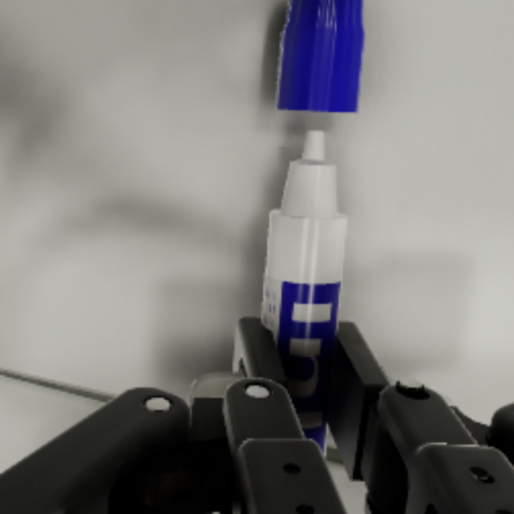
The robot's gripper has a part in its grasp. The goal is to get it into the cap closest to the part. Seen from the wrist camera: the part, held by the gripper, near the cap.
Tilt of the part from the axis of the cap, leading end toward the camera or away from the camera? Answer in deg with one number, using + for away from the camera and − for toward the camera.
+0.8
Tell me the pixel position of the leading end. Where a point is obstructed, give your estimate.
[315, 131]
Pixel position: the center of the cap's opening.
[316, 111]
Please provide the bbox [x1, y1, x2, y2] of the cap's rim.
[282, 109, 350, 112]
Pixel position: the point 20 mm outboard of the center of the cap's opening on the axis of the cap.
[307, 199]
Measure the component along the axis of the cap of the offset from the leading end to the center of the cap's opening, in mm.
4.4
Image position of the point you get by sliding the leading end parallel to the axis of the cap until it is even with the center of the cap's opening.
[317, 111]
